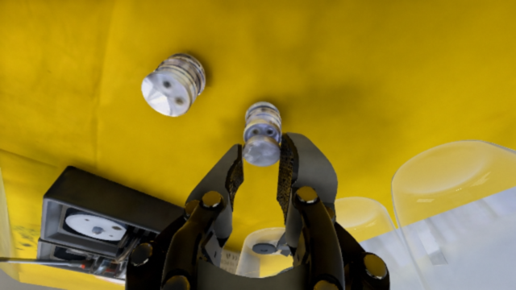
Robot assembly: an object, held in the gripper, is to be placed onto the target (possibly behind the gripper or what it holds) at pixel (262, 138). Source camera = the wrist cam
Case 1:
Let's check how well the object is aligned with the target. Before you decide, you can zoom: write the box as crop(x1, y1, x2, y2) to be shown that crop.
crop(200, 80, 300, 180)
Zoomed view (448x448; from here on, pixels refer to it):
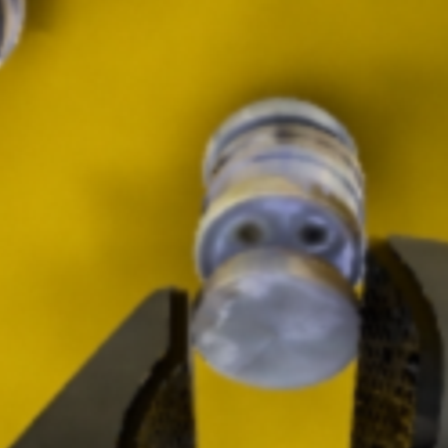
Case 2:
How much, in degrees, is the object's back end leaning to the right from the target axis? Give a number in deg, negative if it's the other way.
-1
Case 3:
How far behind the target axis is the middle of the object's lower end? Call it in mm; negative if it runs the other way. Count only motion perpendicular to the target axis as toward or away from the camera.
6
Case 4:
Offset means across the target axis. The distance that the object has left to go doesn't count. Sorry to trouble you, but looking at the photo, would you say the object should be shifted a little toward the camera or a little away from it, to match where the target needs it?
toward
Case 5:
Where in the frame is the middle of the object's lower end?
(278, 304)
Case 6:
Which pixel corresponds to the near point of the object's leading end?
(280, 245)
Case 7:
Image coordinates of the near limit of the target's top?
(282, 190)
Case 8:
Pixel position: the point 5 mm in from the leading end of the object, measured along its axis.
(277, 328)
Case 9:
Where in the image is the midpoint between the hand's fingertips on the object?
(276, 303)
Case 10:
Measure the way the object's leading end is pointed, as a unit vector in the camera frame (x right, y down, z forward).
[0.05, -0.69, 0.72]
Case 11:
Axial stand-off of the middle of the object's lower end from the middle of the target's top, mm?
3 mm
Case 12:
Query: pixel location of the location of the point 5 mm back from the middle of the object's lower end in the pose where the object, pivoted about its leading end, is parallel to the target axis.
(278, 327)
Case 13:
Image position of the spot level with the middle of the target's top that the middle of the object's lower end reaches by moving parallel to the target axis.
(279, 291)
